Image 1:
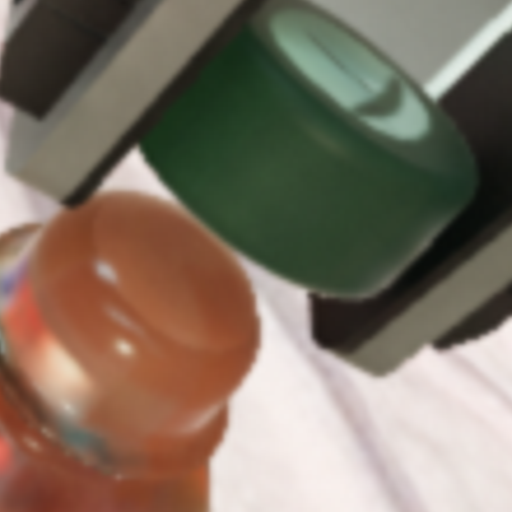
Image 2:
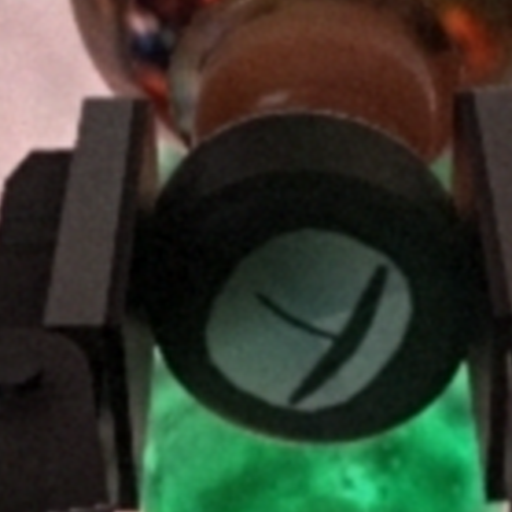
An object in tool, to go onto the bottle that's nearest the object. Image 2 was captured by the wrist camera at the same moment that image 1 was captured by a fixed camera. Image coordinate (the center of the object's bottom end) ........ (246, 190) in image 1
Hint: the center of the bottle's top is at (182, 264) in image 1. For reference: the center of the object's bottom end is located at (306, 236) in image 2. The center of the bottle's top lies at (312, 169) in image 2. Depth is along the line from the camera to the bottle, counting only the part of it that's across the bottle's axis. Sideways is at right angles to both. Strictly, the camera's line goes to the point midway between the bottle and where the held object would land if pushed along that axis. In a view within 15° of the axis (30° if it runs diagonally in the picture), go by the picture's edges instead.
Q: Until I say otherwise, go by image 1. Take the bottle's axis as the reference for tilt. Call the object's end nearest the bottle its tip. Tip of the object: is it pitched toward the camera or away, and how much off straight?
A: Toward, 8°

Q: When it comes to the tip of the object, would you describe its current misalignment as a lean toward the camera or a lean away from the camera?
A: Toward
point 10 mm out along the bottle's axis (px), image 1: (242, 202)
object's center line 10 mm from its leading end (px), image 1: (312, 114)
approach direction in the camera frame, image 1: [-0.56, 0.61, 0.56]
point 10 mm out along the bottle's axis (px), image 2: (311, 228)
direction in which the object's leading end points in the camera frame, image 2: [-0.01, -0.42, 0.91]
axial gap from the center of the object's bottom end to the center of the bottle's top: 0.0114 m
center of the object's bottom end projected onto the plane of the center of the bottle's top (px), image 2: (308, 169)
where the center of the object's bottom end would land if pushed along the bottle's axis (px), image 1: (178, 261)
